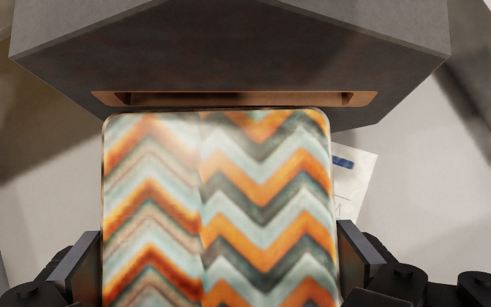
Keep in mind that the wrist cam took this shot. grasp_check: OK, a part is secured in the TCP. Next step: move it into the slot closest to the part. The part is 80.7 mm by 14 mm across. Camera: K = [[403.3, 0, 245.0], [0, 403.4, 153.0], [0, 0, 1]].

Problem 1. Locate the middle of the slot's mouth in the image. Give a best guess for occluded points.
[233, 99]
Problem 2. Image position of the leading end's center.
[217, 111]
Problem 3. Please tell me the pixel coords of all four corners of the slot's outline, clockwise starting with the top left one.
[111, 92], [355, 92], [346, 105], [126, 105]
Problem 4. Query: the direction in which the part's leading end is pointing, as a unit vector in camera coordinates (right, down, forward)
[-0.04, -0.99, 0.14]
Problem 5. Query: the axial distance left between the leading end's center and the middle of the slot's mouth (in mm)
2.4
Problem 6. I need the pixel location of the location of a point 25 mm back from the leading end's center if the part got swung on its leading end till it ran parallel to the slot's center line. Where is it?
[215, 179]
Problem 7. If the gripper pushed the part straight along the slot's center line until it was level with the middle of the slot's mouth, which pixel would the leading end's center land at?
[217, 105]
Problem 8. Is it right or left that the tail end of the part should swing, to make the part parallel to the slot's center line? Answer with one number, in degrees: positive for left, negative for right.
3
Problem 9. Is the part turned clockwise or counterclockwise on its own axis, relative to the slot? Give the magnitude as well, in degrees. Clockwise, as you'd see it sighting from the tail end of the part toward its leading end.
5 degrees clockwise
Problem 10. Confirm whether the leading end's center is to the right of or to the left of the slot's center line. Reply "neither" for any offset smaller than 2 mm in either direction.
Left
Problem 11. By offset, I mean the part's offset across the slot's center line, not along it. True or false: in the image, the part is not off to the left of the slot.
False
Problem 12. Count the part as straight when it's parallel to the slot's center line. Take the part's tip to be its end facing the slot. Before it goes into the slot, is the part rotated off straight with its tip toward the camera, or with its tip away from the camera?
It's rotated with its tip toward the camera.
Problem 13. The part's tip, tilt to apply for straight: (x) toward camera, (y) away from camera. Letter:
y
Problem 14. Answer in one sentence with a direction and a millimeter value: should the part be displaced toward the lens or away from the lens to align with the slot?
It should be displaced 8.1 mm toward the lens.
